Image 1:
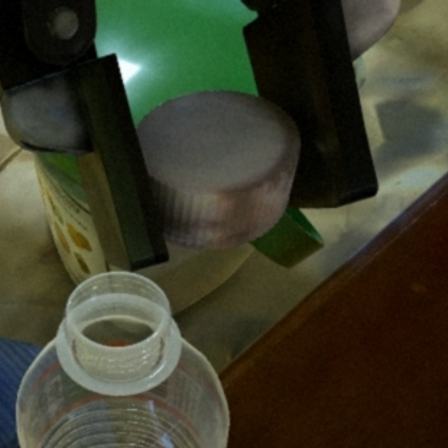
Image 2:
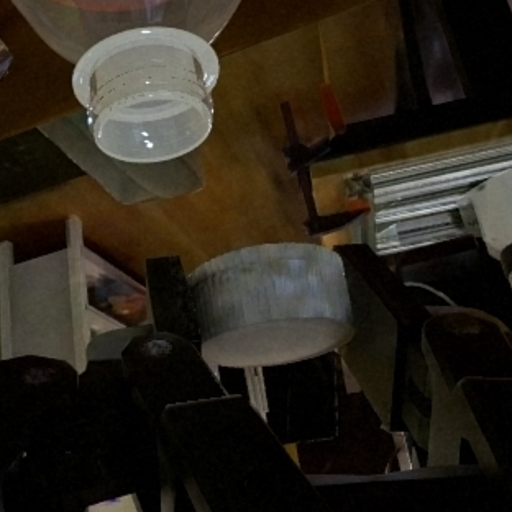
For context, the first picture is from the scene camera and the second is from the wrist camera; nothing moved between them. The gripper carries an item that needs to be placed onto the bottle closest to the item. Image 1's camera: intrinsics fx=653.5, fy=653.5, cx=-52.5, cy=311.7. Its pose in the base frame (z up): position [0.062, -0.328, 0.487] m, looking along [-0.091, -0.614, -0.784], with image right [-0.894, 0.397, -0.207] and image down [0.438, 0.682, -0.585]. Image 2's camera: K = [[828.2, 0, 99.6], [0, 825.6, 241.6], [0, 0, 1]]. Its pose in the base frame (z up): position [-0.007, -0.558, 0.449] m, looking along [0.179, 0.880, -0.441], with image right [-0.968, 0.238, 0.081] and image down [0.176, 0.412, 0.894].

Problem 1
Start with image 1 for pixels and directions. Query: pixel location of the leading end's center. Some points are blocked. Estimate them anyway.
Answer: [205, 194]
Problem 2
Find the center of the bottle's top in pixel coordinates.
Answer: [116, 309]
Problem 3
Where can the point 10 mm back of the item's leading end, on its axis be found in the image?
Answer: [210, 157]
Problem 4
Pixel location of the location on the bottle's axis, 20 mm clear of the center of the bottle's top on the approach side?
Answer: [116, 257]
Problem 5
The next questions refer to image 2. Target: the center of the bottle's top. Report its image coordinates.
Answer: [152, 131]
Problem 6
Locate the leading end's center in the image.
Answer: [262, 274]
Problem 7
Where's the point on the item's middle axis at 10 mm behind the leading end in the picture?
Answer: [271, 322]
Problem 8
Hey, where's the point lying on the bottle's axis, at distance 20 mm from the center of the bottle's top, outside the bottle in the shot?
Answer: [163, 214]
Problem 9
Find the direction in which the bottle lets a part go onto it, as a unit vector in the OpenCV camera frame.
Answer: [-0.08, -0.89, 0.44]
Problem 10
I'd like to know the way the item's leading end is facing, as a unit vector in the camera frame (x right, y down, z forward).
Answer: [-0.08, -0.90, 0.43]
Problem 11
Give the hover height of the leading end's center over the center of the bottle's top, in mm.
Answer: 34.0 mm
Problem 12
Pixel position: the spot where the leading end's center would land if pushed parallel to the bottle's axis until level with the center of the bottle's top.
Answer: [235, 130]
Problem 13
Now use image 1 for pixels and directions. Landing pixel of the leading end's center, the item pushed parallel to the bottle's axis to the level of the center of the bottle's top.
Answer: [190, 295]
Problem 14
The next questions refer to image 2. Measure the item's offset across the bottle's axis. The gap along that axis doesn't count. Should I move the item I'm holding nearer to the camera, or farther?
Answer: I should move it nearer.
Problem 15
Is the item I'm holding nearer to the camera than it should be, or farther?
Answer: It's farther than it should be.
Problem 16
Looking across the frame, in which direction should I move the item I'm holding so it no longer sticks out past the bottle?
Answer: To the left.
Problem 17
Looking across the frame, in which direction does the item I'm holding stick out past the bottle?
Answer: To the right.
